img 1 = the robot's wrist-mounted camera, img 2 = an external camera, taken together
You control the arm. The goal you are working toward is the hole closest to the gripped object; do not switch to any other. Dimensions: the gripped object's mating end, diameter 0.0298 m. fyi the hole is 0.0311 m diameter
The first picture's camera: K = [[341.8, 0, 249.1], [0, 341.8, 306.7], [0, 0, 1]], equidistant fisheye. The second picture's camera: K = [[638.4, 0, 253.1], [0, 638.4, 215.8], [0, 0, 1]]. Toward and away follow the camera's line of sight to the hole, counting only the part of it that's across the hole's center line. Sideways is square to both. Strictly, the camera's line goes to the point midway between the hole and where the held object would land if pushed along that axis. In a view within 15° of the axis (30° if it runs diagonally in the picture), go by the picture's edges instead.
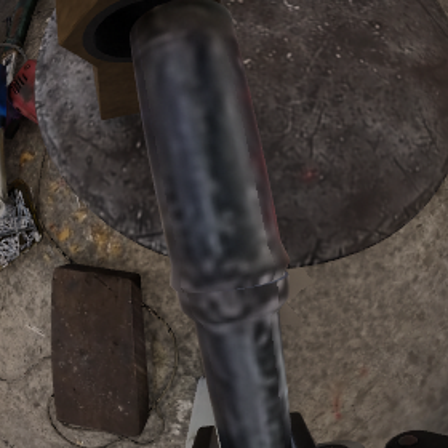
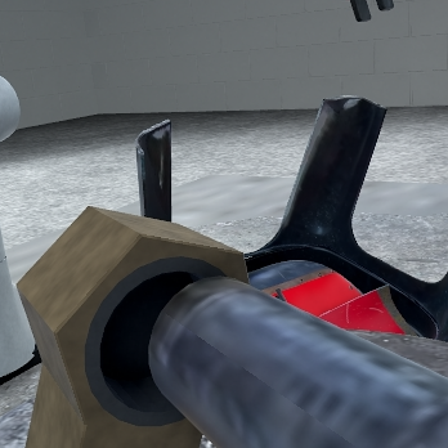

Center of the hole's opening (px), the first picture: [147, 30]
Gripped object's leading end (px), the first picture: [181, 29]
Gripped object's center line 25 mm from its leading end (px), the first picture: [196, 101]
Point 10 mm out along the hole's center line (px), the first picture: [153, 58]
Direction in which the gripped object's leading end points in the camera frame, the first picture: [-0.20, -0.95, -0.23]
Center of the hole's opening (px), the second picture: [170, 342]
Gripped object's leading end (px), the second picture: [211, 343]
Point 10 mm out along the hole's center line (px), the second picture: [191, 360]
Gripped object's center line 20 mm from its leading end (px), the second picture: [258, 375]
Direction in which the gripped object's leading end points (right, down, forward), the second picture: [-0.51, -0.14, 0.85]
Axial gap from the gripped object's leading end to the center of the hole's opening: 1.2 mm
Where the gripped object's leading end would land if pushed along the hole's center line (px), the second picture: [209, 341]
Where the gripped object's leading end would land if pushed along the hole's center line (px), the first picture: [180, 26]
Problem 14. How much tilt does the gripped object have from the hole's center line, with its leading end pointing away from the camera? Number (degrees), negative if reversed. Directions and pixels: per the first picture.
2
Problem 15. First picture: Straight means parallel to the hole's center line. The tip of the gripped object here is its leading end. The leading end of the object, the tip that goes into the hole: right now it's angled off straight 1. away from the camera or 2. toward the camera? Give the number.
1
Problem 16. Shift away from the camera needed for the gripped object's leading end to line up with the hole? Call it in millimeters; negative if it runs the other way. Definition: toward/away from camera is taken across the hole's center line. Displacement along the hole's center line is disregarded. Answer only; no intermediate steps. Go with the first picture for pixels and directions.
-1.7
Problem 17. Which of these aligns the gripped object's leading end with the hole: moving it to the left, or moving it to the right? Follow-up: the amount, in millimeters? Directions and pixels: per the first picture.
9.2 mm left
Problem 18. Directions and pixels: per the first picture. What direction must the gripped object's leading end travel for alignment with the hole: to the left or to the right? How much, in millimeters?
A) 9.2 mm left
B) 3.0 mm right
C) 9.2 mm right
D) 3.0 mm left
A
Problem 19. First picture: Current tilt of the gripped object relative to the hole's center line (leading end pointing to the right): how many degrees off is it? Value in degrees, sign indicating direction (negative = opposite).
1
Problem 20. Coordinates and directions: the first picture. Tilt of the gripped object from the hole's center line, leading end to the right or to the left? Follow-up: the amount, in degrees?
1° right
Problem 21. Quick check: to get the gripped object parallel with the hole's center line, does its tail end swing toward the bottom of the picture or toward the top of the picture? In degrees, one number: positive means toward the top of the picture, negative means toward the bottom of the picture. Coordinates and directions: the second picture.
-1
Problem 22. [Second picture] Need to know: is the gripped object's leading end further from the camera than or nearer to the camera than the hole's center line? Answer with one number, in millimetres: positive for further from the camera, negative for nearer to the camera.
7.7
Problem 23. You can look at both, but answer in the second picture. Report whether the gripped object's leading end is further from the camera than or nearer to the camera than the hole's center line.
Further
